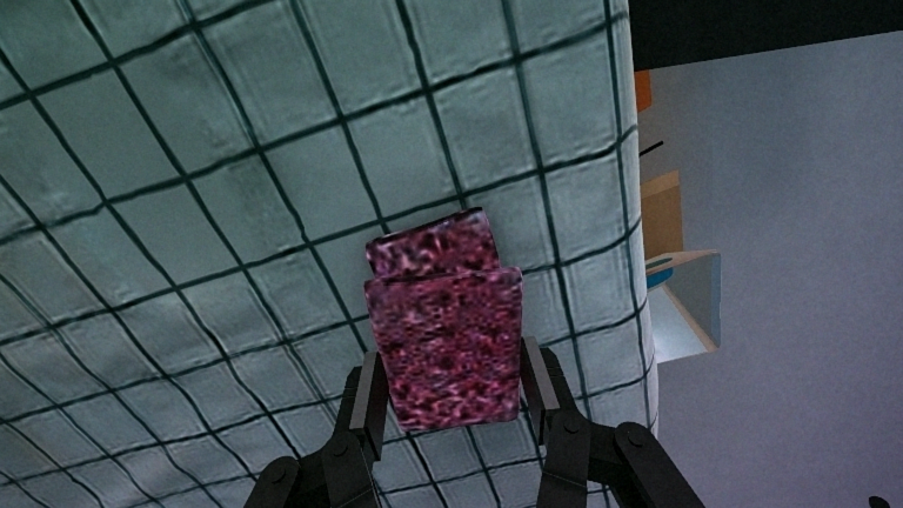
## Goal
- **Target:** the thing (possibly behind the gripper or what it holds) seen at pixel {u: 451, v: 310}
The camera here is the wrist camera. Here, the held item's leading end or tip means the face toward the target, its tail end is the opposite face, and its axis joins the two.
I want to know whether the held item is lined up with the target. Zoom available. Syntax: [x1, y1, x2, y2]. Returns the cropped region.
[240, 78, 670, 508]
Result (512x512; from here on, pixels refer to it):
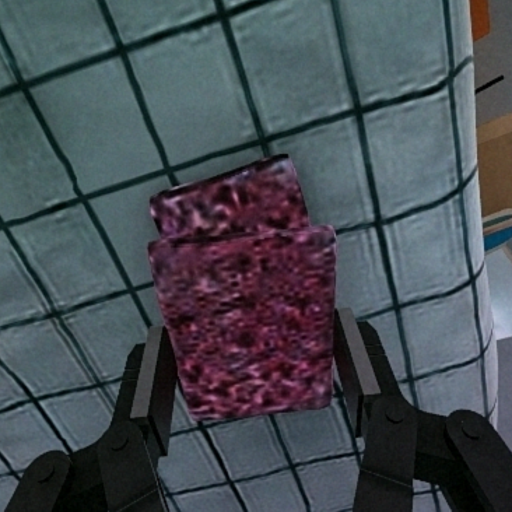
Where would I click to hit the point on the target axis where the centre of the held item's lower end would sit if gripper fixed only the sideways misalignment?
(253, 317)
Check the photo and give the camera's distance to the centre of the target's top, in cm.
18.2 cm
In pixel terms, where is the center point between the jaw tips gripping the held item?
(252, 337)
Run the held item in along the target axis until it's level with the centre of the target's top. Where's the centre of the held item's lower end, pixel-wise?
(251, 289)
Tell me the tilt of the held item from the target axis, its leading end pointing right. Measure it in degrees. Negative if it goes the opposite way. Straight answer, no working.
-1.4
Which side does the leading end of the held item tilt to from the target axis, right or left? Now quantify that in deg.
Left, 1.4 degrees
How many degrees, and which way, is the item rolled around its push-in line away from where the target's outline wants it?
12.4° clockwise.
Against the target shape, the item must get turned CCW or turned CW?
CCW
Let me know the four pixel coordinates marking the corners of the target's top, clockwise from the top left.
(142, 200), (291, 154), (344, 341), (221, 372)
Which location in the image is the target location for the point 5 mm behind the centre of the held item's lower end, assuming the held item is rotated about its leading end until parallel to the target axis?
(252, 340)
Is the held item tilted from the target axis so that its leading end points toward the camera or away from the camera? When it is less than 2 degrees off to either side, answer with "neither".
Toward
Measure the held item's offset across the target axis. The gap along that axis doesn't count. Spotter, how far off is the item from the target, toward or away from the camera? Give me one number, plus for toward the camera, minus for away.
-6 mm
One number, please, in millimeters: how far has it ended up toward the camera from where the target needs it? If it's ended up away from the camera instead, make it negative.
-6 mm
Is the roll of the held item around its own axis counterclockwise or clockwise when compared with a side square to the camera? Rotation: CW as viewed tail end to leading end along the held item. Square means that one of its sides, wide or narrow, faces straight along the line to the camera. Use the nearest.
Counterclockwise
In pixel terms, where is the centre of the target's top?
(252, 276)
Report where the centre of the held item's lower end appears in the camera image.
(252, 331)
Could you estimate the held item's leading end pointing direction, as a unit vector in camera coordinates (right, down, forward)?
[-0.05, -0.52, 0.85]
